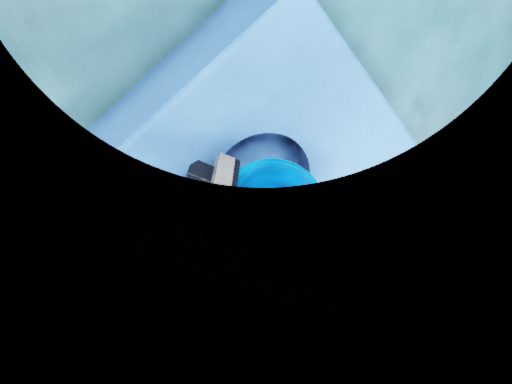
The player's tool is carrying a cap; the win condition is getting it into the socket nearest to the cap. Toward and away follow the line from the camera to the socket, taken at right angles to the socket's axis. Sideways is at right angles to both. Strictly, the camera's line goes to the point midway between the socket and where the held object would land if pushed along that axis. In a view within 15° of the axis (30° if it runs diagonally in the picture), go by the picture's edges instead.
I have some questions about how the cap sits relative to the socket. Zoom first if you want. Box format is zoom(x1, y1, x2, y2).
zoom(150, 50, 370, 270)
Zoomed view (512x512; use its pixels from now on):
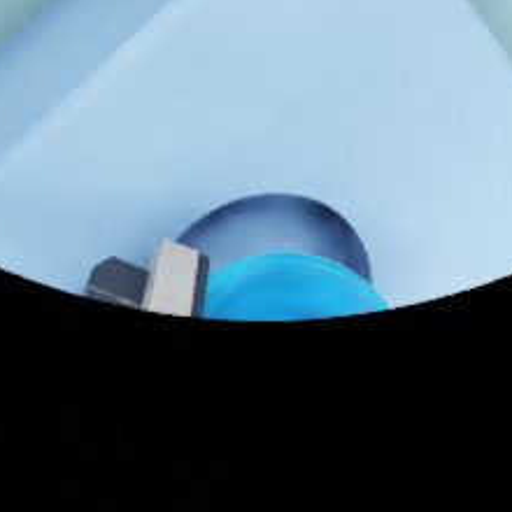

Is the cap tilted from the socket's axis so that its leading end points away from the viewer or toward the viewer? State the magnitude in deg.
11° away

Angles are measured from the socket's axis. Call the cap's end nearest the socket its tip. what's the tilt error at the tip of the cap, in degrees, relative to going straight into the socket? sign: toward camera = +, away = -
-11°

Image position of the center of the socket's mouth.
(260, 304)

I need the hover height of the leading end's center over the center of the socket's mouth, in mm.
10.4

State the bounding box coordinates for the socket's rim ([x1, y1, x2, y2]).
[144, 193, 371, 405]

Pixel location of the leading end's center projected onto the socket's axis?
(284, 340)

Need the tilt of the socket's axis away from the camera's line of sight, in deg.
34

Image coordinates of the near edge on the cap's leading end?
(228, 261)

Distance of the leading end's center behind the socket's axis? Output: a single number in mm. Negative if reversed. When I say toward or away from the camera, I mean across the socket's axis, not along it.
+2.6

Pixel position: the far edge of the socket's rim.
(312, 383)

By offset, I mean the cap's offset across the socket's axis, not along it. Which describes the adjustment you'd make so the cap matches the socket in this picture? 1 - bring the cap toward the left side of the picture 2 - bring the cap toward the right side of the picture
2

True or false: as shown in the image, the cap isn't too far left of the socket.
False

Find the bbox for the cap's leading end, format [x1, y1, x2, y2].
[165, 249, 404, 459]

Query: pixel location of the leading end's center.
(284, 358)

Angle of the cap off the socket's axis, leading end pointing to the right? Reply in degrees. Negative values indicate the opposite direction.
+15

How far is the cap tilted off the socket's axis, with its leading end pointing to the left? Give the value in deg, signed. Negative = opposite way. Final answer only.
-15

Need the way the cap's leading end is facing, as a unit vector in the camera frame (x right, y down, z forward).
[0.02, -0.48, 0.88]

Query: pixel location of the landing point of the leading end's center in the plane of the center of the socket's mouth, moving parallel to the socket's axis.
(260, 322)
